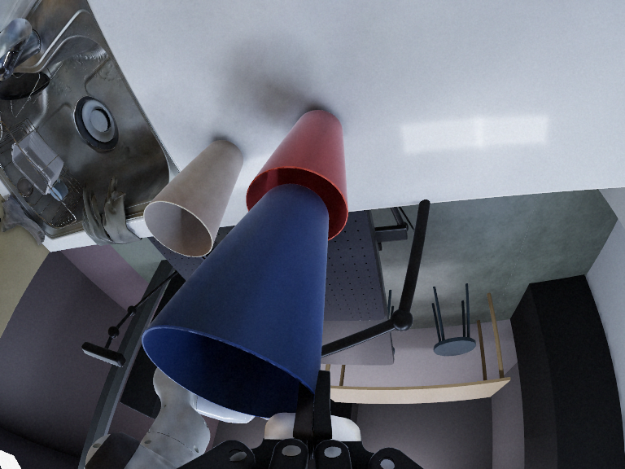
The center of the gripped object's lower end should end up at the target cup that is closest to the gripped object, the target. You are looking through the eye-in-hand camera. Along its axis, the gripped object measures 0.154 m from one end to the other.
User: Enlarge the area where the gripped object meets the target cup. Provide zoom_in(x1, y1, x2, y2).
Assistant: zoom_in(90, 80, 460, 450)
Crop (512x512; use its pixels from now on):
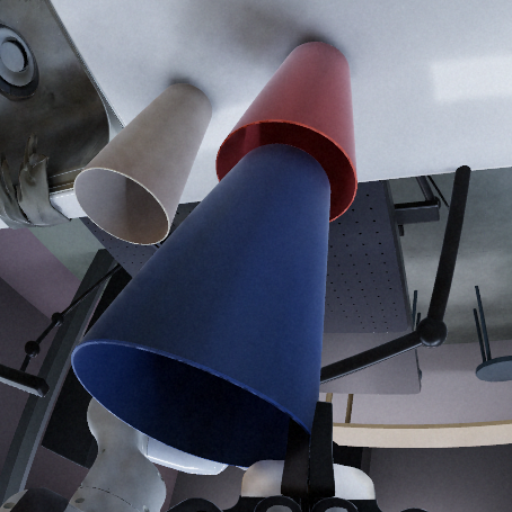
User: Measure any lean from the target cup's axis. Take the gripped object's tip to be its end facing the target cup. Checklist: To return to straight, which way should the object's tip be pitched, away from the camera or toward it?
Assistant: The tip should be pitched 11° toward the camera.
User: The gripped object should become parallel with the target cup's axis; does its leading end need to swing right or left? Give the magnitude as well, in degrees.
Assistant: left, 4°
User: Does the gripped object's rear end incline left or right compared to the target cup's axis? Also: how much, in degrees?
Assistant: left, 4°
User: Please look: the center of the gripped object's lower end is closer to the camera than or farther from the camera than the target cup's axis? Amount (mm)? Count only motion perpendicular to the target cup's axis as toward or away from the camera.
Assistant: 0 mm
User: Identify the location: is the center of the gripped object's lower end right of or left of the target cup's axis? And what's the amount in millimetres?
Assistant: 0 mm
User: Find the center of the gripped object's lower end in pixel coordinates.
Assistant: (282, 185)
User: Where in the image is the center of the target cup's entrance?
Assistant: (284, 180)
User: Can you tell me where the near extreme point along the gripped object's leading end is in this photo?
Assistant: (295, 145)
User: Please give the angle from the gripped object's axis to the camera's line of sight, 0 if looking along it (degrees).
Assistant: 35°
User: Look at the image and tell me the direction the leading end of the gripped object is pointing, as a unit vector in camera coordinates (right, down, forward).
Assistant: [0.17, -0.58, 0.80]
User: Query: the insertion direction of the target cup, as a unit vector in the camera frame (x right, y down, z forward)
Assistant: [0.15, -0.73, 0.67]
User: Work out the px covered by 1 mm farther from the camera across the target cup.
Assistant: 1.1
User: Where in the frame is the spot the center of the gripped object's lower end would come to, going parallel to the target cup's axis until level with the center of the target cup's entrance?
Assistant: (284, 179)
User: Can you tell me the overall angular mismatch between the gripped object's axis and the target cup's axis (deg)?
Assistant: 12°
